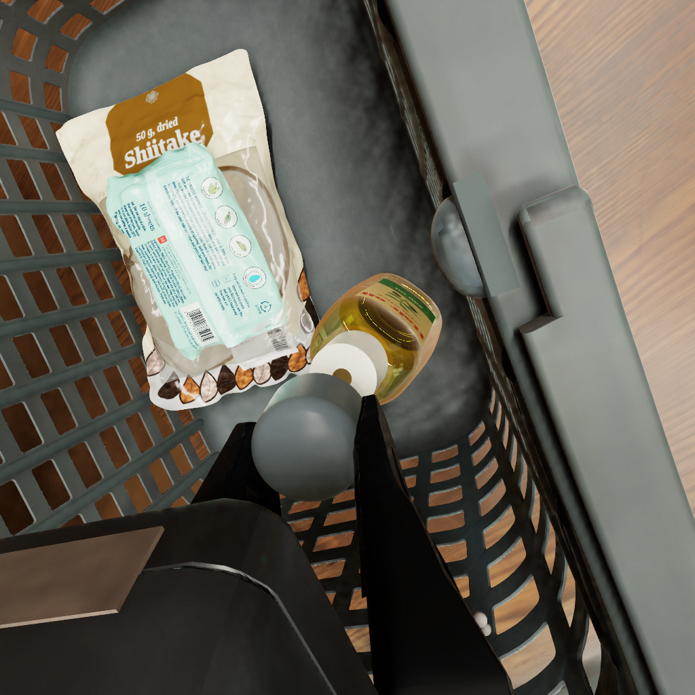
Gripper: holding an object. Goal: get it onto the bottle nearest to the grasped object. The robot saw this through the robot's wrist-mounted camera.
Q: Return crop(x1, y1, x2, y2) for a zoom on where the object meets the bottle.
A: crop(250, 280, 450, 480)
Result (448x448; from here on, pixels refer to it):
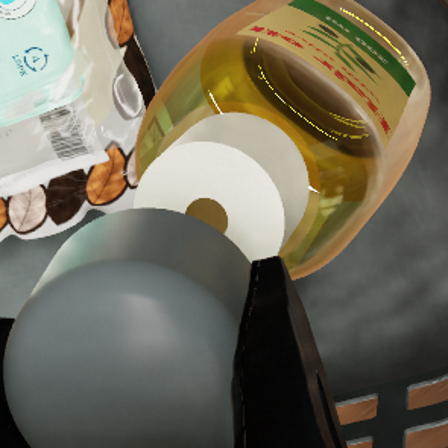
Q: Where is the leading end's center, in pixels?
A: (153, 316)
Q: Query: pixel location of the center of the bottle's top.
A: (205, 219)
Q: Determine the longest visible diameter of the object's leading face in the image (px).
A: 231
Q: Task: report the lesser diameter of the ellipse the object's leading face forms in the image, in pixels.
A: 209
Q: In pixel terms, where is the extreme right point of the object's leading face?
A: (269, 321)
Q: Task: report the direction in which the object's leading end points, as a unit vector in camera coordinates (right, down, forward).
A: [0.11, -0.27, 0.96]
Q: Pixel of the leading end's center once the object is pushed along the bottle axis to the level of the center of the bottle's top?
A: (212, 243)
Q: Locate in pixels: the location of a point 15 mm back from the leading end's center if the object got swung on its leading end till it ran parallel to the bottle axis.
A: (118, 360)
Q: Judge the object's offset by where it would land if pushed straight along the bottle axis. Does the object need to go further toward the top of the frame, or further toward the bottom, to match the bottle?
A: Further toward the top
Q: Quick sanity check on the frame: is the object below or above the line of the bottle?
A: Below
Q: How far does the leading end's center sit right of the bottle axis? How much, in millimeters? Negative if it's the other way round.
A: 1.2
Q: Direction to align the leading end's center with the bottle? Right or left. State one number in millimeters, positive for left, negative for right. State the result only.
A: 1.2
